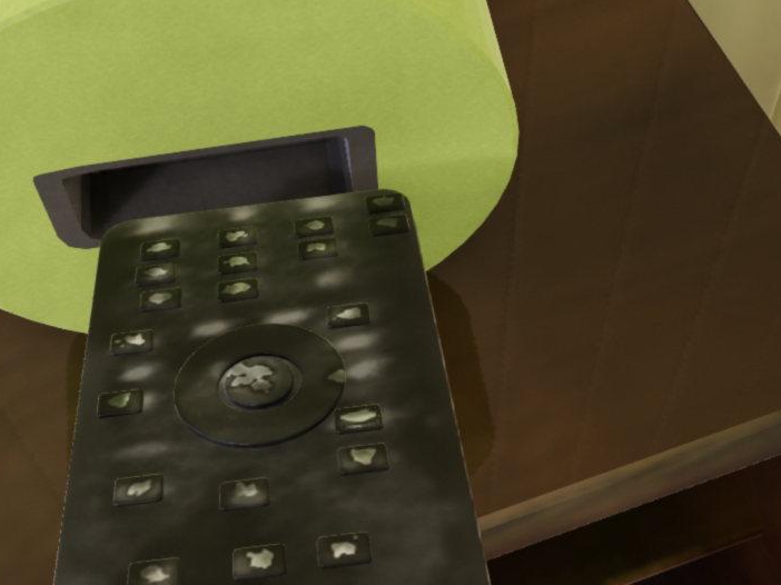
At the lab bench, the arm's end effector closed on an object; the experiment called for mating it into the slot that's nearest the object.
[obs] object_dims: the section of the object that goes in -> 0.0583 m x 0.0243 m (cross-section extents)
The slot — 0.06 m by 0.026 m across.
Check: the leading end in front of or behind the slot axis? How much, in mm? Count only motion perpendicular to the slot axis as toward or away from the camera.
in front, 15.8 mm
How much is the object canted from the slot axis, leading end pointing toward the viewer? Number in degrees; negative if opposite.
-20.7
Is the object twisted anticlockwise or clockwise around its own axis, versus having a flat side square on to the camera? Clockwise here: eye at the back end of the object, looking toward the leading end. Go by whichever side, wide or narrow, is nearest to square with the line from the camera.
anticlockwise
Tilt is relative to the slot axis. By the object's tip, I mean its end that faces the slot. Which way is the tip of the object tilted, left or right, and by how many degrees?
Right, 3.1 degrees
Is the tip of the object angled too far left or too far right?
Too far right
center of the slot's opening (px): x=212, y=190
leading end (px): x=262, y=248
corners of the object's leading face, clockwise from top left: x=112, y=219, x=396, y=183, x=405, y=275, x=134, y=309
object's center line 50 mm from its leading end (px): x=269, y=436
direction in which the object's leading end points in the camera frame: [-0.06, -0.54, 0.84]
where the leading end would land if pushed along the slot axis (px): x=249, y=142
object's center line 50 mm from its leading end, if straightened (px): x=291, y=495
